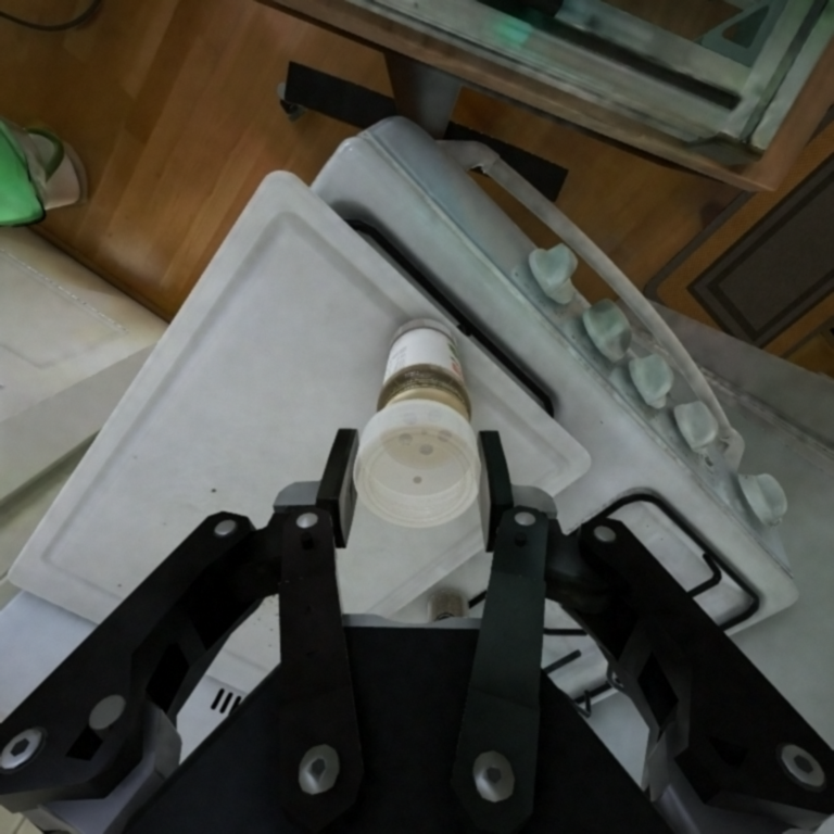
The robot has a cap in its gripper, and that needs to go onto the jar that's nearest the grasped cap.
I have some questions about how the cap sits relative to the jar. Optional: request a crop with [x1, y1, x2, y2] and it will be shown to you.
[350, 360, 550, 560]
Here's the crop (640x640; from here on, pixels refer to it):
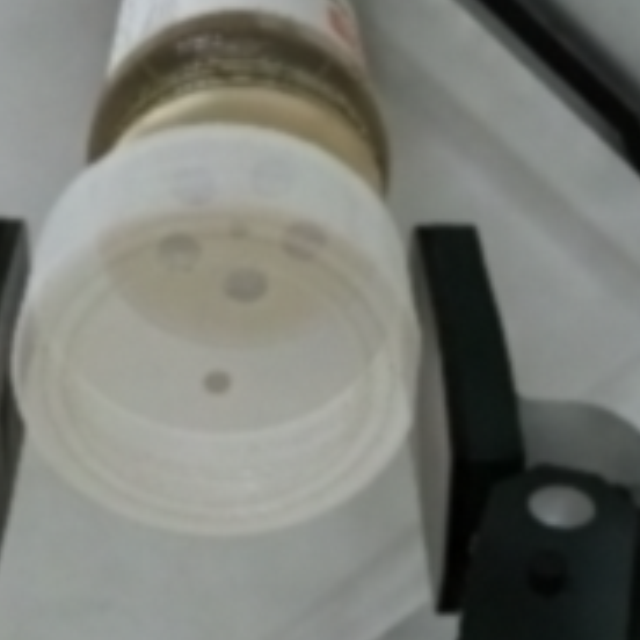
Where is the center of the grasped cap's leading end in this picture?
(219, 291)
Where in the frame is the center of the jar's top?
(238, 230)
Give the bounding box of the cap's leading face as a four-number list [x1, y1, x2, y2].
[32, 123, 407, 438]
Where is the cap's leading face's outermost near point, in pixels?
(222, 122)
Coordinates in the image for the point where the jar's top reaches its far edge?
(236, 353)
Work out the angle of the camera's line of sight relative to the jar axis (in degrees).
30
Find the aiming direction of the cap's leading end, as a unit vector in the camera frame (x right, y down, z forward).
[0.02, -0.47, 0.88]
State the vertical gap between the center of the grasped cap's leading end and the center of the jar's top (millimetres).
22.6
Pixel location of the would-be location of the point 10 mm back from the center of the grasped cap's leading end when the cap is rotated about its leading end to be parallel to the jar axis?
(218, 339)
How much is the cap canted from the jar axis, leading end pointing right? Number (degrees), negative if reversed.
0
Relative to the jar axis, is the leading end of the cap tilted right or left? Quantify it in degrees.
0°
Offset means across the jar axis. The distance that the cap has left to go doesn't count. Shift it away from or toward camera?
Away
